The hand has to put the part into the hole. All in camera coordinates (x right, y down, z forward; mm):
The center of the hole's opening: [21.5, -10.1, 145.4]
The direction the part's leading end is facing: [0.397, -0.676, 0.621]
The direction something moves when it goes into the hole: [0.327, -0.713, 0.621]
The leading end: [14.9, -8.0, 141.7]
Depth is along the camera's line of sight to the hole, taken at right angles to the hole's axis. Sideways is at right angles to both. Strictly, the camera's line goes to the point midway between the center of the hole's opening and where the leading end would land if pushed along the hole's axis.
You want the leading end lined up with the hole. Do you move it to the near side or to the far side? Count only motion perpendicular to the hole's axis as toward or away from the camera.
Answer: far side

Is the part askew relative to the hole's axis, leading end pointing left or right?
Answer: right

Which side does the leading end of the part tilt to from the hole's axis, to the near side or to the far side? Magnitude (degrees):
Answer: far side, 1 deg

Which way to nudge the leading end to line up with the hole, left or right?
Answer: right
